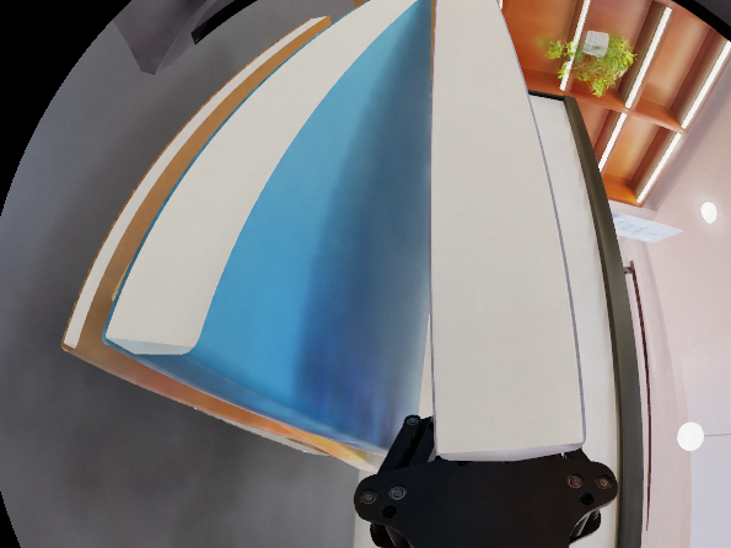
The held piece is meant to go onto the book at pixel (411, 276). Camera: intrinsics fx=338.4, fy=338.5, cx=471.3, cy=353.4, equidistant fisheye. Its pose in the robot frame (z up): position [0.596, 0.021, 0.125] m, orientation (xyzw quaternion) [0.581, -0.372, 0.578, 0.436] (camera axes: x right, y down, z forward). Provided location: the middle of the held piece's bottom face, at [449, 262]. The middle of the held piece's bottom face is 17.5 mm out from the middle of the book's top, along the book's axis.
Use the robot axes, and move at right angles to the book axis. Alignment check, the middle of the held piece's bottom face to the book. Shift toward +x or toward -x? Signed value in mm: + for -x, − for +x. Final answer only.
13.5

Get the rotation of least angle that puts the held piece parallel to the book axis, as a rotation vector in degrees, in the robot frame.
[3, -6, 0]

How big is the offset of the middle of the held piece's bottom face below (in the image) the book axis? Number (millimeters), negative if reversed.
-8.3

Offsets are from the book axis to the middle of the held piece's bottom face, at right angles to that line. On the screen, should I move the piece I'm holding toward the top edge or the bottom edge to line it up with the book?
bottom

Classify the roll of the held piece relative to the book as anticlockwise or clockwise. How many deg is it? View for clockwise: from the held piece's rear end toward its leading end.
anticlockwise, 9°

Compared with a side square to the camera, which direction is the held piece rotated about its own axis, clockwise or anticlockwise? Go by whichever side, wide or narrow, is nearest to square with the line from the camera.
clockwise

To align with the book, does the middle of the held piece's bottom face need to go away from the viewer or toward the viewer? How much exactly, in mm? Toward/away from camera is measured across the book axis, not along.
Unclear from this view: somewhere between 24.0 mm toward and 7.0 mm toward. A closer look or another angle would help.

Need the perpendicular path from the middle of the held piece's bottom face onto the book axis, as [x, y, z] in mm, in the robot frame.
[-13.5, 5.1, 0.0]

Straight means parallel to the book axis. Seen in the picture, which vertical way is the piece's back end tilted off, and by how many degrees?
Up, 7°

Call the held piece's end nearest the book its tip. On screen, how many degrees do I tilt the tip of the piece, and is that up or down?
7°, up

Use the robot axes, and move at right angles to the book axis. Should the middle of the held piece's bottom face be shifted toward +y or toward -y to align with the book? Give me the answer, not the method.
+y
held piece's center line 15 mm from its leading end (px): [477, 261]
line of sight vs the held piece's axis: 89°
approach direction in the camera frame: [-1.00, -0.08, -0.05]
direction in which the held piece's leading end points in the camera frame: [-1.00, 0.05, -0.03]
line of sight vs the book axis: 82°
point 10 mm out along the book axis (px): [431, 277]
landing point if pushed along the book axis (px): [415, 260]
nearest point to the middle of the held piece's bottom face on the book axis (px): [446, 278]
